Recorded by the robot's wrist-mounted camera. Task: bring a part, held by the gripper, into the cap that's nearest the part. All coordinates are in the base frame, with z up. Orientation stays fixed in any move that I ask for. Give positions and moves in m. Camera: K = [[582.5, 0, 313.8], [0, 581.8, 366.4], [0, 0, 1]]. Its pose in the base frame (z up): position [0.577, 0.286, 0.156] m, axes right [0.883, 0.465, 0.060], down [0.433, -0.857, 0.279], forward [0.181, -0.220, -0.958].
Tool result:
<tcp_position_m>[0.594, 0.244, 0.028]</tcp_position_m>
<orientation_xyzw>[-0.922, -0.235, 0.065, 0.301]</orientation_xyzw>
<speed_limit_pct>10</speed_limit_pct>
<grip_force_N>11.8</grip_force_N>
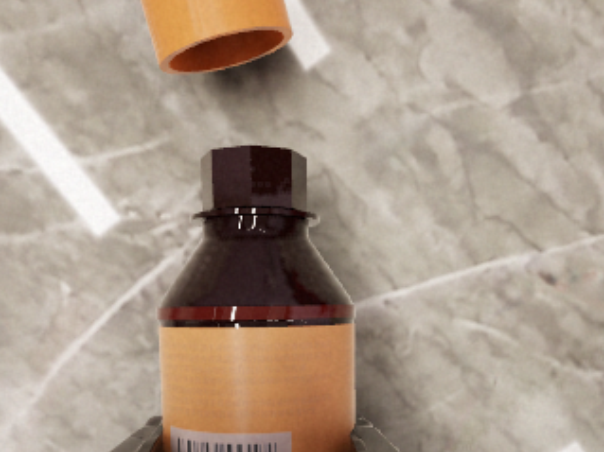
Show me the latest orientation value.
[-0.922, -0.235, 0.065, 0.301]
